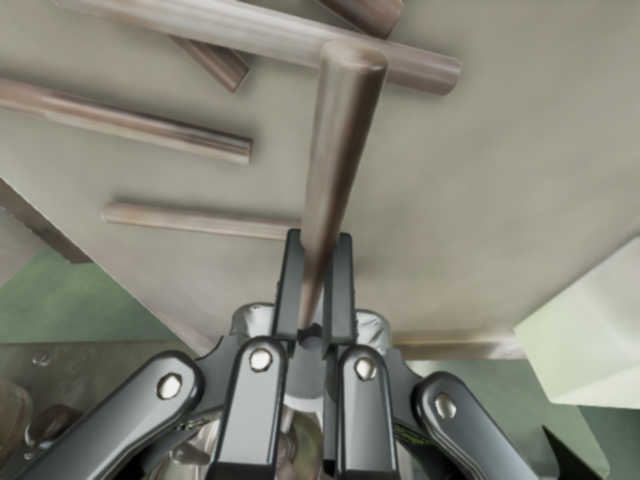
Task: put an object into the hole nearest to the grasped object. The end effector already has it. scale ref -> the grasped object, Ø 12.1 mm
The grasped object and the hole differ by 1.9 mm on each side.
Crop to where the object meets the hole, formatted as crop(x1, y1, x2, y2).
crop(250, 240, 360, 350)
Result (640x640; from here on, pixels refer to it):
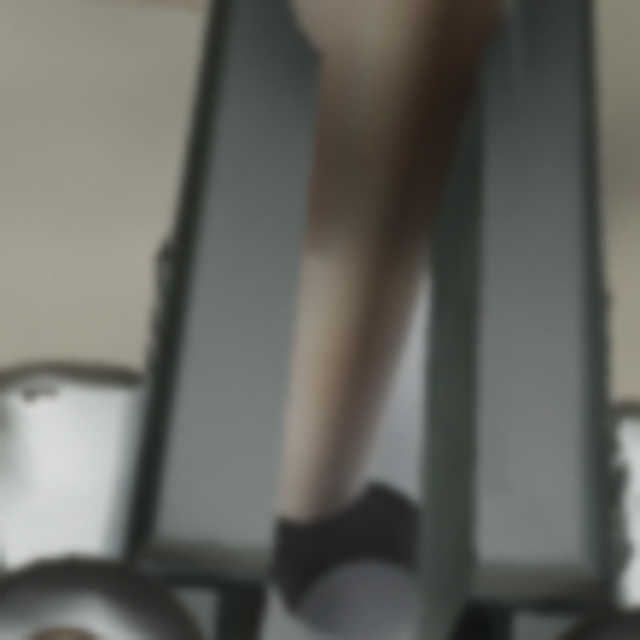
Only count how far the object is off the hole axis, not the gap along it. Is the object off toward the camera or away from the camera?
away from the camera
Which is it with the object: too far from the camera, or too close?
Too far from the camera, 4.9 mm.
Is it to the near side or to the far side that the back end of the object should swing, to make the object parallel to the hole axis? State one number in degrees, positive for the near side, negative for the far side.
-10
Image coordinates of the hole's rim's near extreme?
(369, 638)
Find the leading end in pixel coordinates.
(304, 460)
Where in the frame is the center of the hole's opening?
(354, 556)
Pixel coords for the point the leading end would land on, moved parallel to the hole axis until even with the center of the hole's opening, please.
(314, 515)
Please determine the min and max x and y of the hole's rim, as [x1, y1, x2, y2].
[271, 479, 437, 639]
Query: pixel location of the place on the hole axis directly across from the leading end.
(345, 502)
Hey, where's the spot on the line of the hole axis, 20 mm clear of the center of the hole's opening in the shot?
(337, 451)
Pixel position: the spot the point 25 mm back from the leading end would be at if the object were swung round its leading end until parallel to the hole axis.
(275, 307)
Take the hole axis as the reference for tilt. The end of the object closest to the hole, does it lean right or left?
It leans left.
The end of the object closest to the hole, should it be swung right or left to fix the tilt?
It should be swung right.
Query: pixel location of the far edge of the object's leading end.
(295, 398)
